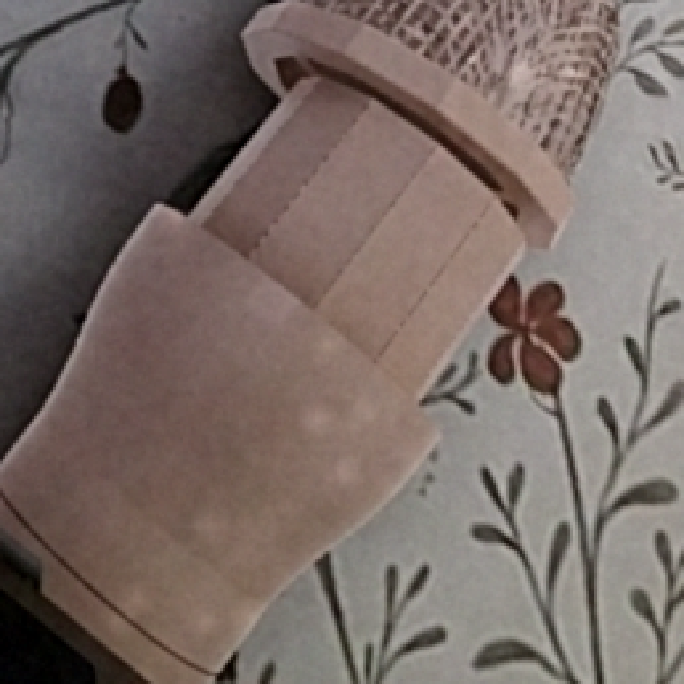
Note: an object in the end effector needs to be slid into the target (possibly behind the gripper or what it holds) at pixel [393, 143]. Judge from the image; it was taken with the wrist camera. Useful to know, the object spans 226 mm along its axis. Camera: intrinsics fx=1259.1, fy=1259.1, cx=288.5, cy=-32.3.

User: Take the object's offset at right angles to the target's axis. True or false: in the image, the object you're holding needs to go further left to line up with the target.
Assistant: True
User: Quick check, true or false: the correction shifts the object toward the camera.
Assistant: False
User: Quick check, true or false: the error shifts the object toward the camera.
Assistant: True
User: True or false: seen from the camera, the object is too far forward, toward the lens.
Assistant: True
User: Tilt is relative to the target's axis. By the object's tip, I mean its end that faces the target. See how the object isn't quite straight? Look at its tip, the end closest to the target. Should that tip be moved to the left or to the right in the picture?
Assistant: Left
